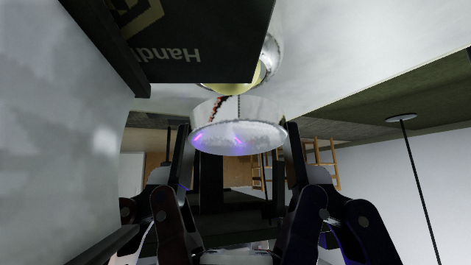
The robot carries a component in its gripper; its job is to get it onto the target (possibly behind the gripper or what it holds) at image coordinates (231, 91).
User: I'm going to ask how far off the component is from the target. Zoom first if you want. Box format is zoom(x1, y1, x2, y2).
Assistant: zoom(150, 40, 310, 200)
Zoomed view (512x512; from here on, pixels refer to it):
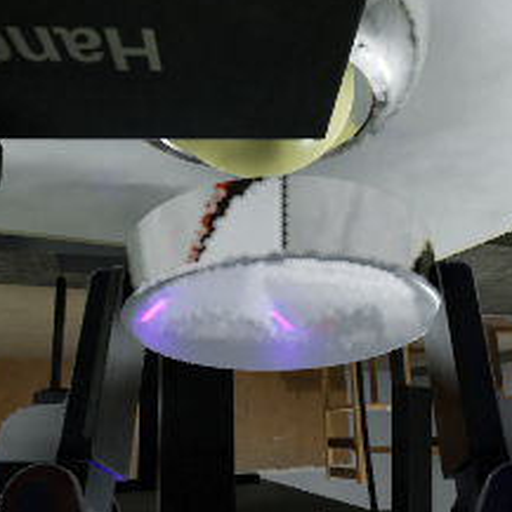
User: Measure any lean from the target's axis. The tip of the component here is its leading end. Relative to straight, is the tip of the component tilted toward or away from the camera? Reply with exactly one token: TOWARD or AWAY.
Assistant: AWAY
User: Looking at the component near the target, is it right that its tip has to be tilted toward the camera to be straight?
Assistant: Yes
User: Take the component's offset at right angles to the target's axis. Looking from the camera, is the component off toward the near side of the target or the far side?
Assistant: Far side
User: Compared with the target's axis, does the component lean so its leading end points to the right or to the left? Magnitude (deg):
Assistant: 0°
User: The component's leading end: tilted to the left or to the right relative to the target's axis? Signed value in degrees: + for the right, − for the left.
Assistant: 0
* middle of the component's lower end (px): [279, 263]
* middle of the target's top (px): [260, 165]
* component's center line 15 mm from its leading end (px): [281, 329]
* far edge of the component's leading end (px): [279, 317]
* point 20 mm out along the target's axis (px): [263, 253]
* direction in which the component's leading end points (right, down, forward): [-0.03, -0.92, 0.40]
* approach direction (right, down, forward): [-0.03, -0.97, 0.24]
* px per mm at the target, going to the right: 4.6
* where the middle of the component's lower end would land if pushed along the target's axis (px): [275, 173]
